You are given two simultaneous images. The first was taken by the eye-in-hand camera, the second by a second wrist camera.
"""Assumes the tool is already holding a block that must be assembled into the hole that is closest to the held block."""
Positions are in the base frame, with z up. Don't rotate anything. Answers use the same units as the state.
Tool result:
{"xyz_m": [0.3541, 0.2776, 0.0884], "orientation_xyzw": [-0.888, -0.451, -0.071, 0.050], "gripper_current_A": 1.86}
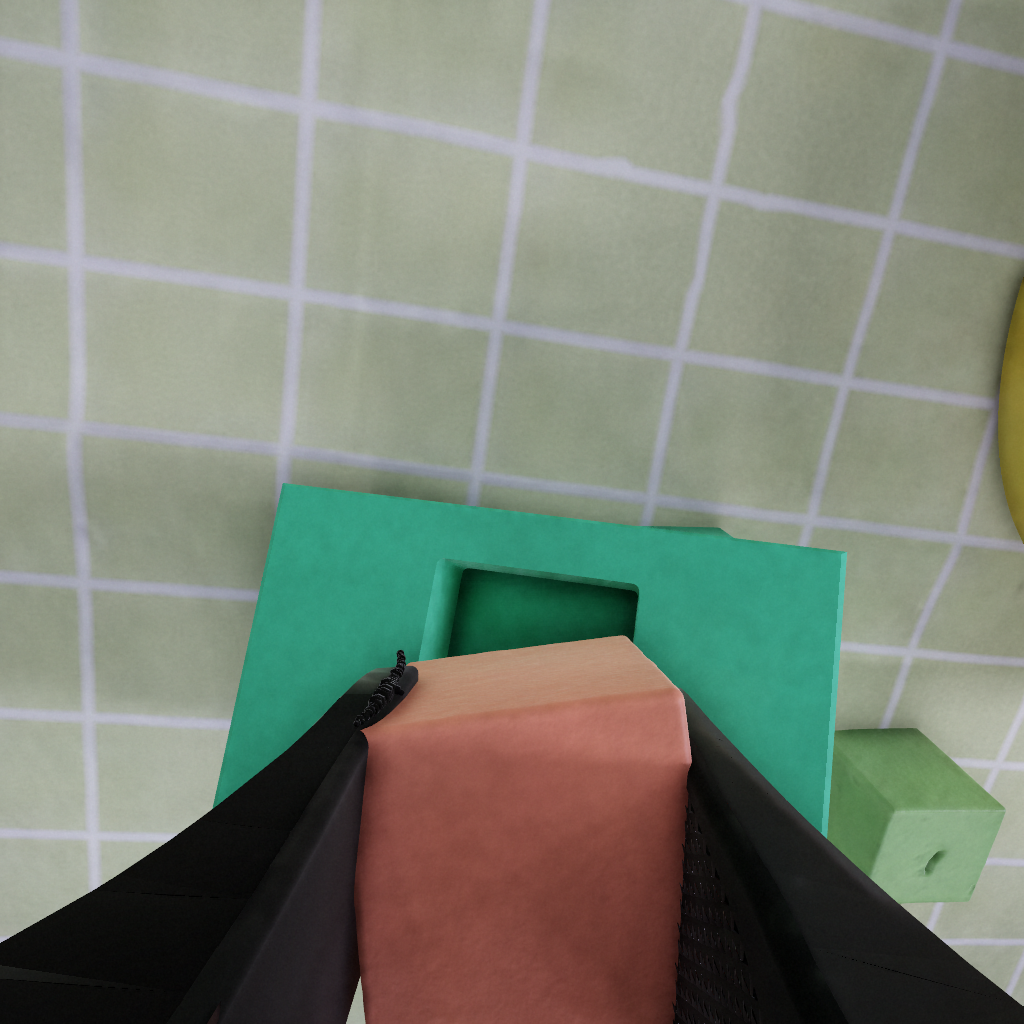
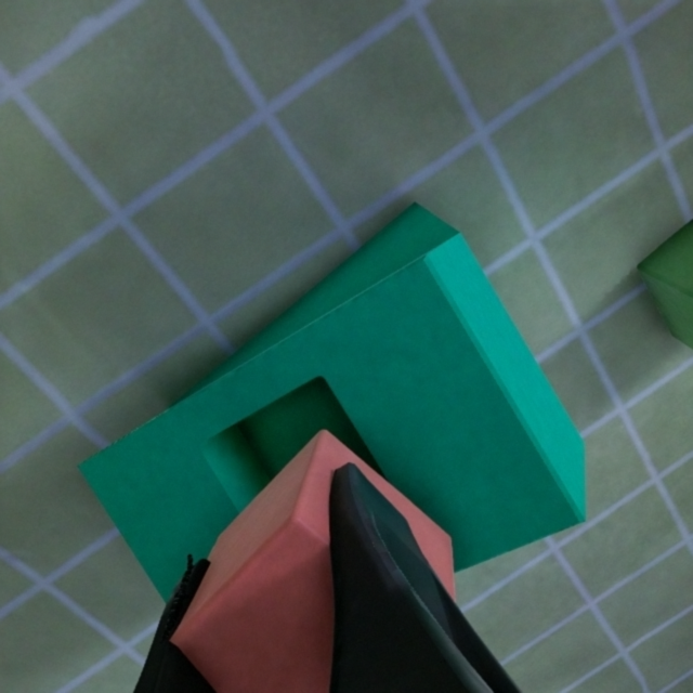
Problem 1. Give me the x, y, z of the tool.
[0.3541, 0.2776, 0.0884]
